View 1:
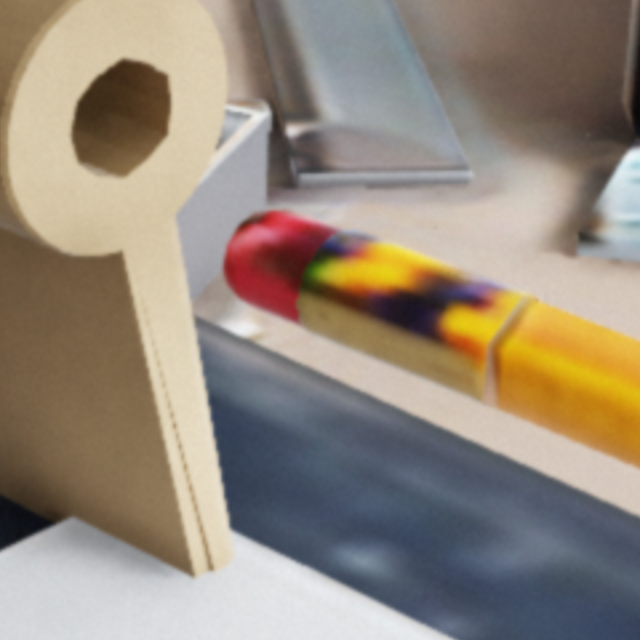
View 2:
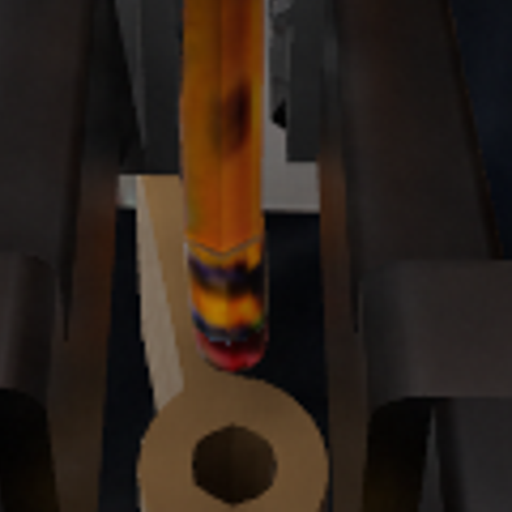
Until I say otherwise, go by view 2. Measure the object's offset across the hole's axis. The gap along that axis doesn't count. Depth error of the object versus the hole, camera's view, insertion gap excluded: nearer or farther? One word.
farther
